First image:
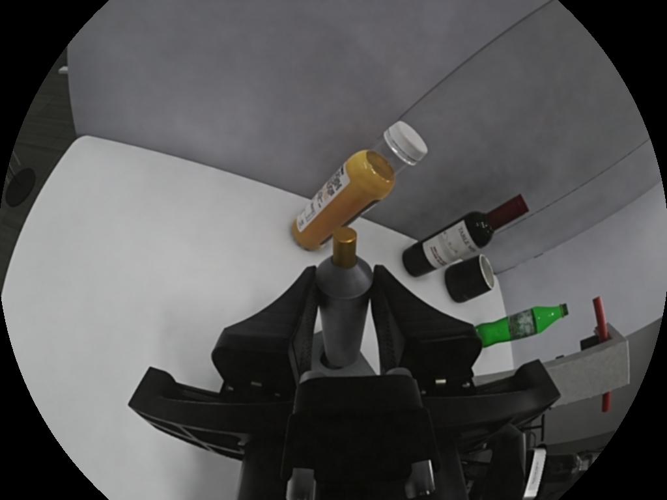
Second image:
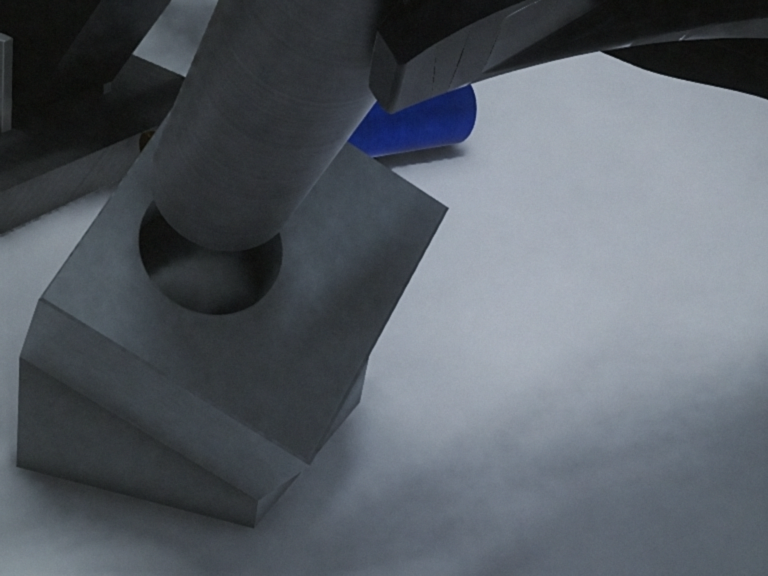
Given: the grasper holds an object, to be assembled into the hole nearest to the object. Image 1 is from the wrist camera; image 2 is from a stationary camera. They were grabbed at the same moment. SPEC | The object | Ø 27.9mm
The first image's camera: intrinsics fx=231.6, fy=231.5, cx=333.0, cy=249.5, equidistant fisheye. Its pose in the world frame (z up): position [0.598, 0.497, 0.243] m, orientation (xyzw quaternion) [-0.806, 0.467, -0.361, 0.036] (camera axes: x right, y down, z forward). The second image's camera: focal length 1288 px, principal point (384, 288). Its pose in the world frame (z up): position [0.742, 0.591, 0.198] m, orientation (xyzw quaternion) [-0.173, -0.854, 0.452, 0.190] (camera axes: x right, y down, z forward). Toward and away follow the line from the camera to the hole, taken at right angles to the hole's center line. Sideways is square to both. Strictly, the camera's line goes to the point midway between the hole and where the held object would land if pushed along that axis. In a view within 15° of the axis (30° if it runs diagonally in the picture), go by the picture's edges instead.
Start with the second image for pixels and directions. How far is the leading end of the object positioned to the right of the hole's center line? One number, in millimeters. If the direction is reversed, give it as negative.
-4.4
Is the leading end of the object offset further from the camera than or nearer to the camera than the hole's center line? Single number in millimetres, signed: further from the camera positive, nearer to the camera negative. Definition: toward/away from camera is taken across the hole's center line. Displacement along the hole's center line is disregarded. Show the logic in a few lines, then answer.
The second image: leading end at (222, 184), hole at (211, 245)
The first image: leading end at (342, 351), hole at (334, 354)
Let g be the gap along the axis, d the offset away from the second image's camera, and s the offset to the right in the second image
s ≈ -4.4 mm
In the second image it looks 10.7 mm out along the axis: 0.41 g + 0.91 d + 0.02 s = 10.7
In the first image it looks 2.0 mm out along the axis: 0.35 g - 0.84 d - 0.43 s = 2.0
Solving: g = 13.8 mm, d = 5.6 mm
Answer: 5.6
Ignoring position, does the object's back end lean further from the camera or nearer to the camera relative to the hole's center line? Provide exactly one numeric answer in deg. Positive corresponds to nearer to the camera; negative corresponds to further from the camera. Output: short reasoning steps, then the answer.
If it were straight, the object would be seen about 27° from end-on
It's seen about 26° from end-on
Its back end leans 27 - 26 = 1° nearer to the camera, so its leading end points further from the camera
Answer: 1
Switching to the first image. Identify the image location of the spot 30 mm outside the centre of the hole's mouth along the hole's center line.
(334, 341)
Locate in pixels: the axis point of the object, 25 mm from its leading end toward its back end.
(342, 339)
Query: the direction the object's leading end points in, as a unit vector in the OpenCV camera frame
[0.02, 0.73, 0.68]
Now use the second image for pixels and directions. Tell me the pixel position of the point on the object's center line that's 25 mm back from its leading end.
(254, 128)
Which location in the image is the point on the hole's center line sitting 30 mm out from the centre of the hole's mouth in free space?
(249, 186)
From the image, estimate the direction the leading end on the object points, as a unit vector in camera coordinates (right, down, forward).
[-0.33, 0.31, 0.89]
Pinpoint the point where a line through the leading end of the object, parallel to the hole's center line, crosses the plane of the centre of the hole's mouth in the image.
(206, 211)
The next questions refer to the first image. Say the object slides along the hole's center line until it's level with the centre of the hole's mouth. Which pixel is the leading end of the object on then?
(342, 357)
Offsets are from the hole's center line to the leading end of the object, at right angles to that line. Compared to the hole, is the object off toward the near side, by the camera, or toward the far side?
Toward the near side, 2.7 mm.
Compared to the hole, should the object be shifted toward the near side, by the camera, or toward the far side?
Toward the far side, 2.7 mm.
